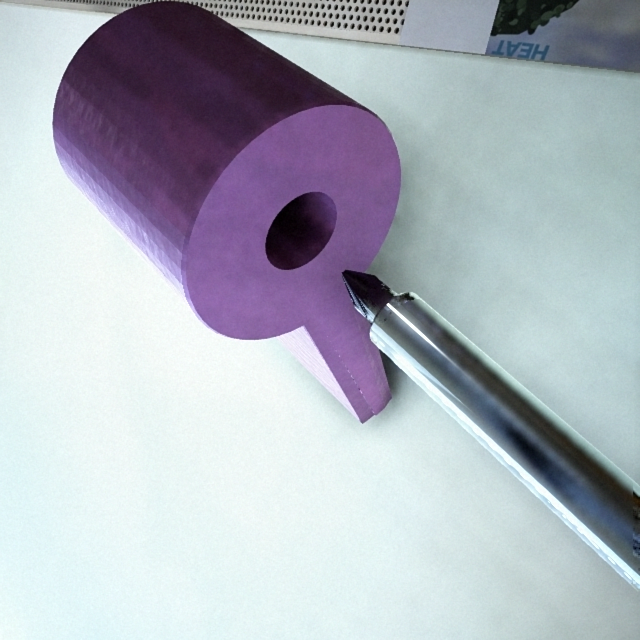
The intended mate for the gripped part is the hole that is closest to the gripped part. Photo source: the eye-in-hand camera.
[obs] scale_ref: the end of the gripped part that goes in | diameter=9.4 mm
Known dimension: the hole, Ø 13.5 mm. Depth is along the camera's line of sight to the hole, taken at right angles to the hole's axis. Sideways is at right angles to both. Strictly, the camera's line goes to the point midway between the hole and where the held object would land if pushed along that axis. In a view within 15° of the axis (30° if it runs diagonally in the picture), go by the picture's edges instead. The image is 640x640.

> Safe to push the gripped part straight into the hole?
Not yet. Swing the gripped part's back end 4.5° to the near side, pivoting on its leading end. Move the gripped part 6.7 mm to the near side. Then guide it straight in.
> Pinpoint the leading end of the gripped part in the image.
(343, 272)
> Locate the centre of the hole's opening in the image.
(302, 231)
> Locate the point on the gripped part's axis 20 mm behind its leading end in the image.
(434, 354)
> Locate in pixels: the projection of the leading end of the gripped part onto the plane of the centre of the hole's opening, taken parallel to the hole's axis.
(320, 253)
